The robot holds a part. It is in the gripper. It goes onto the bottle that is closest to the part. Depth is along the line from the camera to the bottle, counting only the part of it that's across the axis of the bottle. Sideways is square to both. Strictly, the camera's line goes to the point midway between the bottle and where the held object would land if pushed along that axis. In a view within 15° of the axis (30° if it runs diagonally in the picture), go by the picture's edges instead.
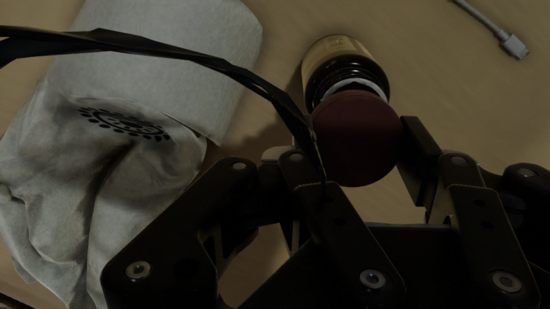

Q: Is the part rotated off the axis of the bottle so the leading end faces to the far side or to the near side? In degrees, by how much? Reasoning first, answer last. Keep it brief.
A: Leading end at [351, 135]
10 mm back along its center line: [355, 143]
If it were straight, that would be at [354, 145]
The difference has a component of 2.1 px to the near side
At about 2.14 px/mm, that's 2.1 / 2.14 = 1.0 mm
Its rear end leans asin(1.0 / 10) = 6° that way, so its leading end points to the far side
=> far side, 6°

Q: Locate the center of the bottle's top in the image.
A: [353, 112]

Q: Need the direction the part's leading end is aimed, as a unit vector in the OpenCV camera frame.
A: [0.02, -0.36, 0.93]

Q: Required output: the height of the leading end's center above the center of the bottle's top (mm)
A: 28.1 mm

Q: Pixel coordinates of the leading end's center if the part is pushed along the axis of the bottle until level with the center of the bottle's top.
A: [343, 112]

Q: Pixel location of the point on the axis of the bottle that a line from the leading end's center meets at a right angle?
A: [362, 135]

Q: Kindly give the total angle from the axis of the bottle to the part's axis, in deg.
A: 6°
